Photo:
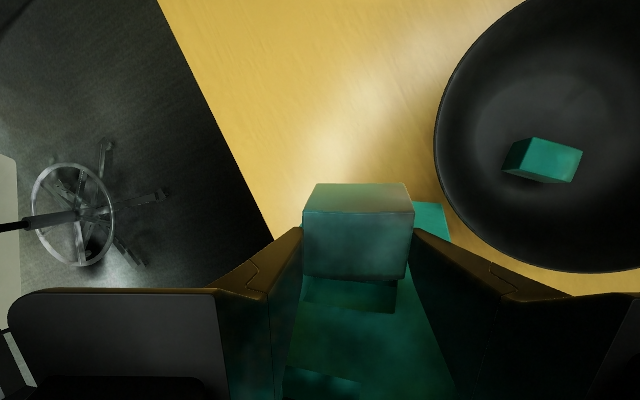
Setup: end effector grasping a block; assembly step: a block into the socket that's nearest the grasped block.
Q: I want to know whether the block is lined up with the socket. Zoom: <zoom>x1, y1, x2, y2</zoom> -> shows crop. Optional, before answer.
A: <zoom>250, 180, 470, 400</zoom>
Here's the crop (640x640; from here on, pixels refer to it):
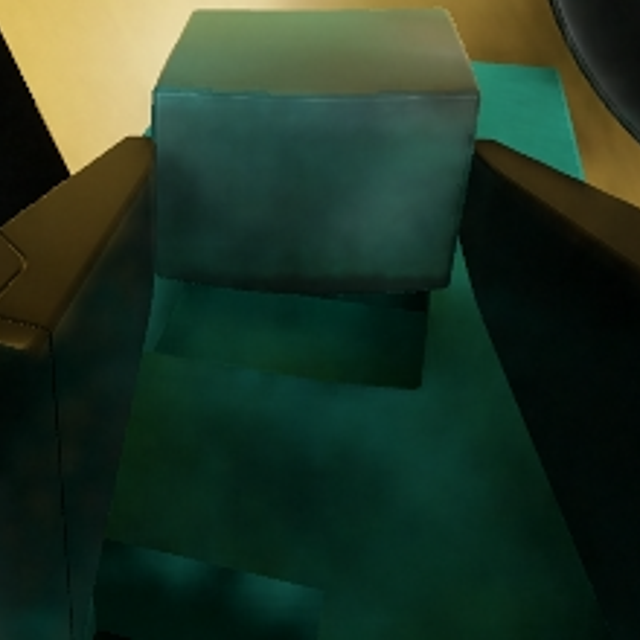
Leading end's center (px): (303, 228)
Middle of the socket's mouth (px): (283, 285)
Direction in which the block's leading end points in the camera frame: [0.01, 0.92, 0.39]
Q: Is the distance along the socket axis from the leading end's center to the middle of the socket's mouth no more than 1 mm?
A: No
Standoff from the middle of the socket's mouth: 15 mm
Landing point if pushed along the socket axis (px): (301, 306)
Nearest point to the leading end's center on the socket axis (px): (284, 209)
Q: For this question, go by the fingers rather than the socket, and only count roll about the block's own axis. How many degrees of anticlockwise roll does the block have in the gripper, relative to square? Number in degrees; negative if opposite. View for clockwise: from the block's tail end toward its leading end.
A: -6
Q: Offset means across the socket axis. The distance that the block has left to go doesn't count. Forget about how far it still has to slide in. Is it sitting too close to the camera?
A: Yes
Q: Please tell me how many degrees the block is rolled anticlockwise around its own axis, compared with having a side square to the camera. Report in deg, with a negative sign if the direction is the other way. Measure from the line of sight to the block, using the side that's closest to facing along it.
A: 1
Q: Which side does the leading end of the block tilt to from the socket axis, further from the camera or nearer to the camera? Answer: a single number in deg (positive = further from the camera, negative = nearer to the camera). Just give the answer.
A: 0
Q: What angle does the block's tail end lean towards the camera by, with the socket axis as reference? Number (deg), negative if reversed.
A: 0
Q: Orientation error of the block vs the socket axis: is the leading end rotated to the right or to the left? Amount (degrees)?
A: Left, 1 degree
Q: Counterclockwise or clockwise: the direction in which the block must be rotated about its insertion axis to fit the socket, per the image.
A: clockwise
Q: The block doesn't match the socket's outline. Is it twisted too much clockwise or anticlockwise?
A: anticlockwise
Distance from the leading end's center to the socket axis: 6 mm
